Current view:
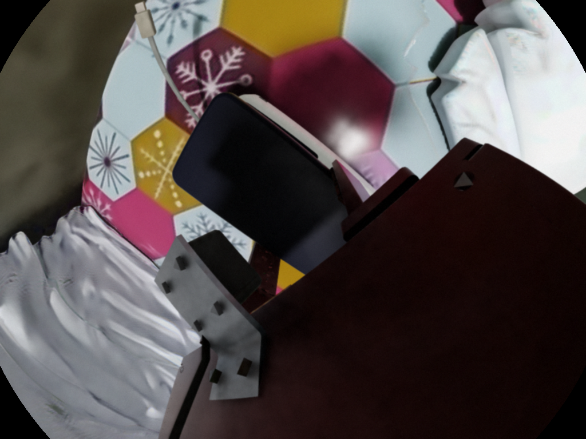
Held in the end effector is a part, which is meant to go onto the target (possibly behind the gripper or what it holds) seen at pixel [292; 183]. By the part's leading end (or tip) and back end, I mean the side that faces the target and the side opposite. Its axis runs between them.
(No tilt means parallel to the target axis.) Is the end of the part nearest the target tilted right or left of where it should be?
left
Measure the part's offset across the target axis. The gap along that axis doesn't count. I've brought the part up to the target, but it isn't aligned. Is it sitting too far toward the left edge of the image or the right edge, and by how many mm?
The left edge, 1.2 mm
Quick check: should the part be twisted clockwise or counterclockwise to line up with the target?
counterclockwise
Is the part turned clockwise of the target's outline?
Yes.
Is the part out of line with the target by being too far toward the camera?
No
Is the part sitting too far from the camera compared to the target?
Yes
